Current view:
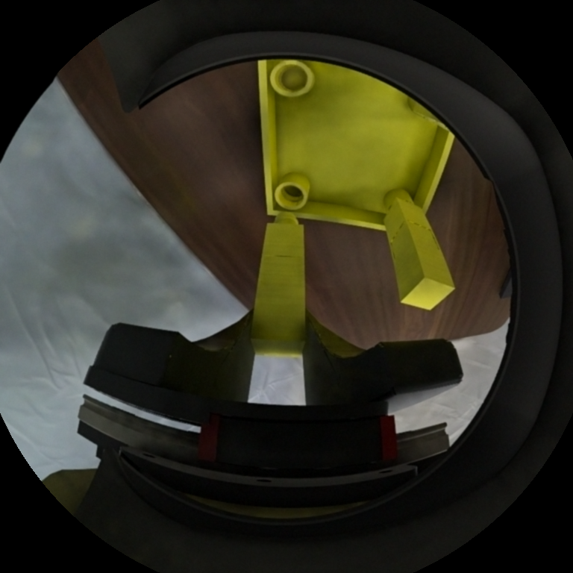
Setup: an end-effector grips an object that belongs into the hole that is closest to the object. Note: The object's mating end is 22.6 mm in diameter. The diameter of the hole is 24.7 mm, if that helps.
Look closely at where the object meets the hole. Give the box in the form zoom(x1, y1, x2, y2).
zoom(210, 180, 340, 310)
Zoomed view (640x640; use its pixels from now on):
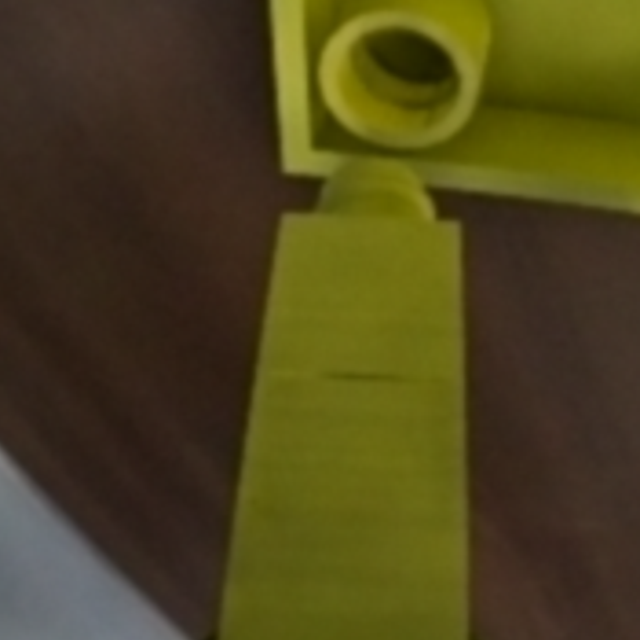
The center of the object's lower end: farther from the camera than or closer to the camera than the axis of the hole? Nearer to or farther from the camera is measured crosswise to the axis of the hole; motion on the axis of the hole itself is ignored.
Farther
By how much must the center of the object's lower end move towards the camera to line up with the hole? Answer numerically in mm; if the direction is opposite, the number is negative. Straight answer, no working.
+15.2
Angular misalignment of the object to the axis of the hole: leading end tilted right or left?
Left
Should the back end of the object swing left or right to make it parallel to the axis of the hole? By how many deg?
Left, 8°
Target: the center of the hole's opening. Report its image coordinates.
[397, 81]
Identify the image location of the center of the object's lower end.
[373, 198]
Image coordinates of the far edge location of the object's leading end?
[360, 238]
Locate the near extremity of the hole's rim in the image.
[415, 29]
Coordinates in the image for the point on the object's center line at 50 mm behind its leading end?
[360, 385]
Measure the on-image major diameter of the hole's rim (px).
125 px
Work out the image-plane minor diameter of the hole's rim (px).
104 px
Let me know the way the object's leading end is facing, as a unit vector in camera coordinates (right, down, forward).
[0.04, -0.81, 0.58]
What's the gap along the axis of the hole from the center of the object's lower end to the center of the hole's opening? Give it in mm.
19.8 mm
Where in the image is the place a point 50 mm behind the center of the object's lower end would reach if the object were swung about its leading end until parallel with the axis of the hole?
[317, 378]
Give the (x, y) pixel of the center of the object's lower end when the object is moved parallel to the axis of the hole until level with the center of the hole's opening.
[390, 144]
